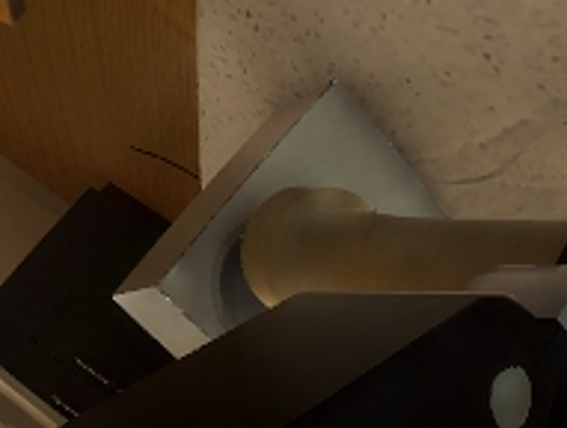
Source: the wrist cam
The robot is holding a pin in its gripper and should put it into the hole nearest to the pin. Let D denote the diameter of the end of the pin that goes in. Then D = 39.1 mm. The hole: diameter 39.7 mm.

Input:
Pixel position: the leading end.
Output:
(298, 249)
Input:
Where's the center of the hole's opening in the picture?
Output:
(273, 286)
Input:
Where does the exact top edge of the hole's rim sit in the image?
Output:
(262, 226)
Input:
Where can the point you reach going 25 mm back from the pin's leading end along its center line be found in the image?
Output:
(336, 258)
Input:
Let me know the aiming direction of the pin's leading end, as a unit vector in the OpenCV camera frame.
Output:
[-0.59, -0.12, 0.80]
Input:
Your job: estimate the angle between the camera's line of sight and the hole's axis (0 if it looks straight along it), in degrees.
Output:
30
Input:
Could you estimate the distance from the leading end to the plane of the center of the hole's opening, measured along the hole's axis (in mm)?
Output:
23.0
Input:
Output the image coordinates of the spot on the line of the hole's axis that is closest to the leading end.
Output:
(311, 279)
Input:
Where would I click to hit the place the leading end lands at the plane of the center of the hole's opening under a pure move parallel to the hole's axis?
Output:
(261, 258)
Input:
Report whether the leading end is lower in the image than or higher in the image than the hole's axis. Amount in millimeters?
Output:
9.6 mm higher
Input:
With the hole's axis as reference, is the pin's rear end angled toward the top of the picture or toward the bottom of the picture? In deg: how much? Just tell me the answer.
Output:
11° down
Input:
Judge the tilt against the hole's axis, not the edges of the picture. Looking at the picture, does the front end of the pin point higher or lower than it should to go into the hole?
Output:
higher
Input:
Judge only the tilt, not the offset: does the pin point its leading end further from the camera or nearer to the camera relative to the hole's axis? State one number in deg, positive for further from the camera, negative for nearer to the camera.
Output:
10
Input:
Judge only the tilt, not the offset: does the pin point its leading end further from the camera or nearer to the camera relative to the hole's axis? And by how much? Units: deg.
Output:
10° further
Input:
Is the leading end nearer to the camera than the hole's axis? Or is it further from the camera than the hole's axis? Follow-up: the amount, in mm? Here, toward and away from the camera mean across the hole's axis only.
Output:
2.4 mm nearer
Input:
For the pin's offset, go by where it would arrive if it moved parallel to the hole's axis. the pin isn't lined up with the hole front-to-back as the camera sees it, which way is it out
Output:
forward, toward the camera
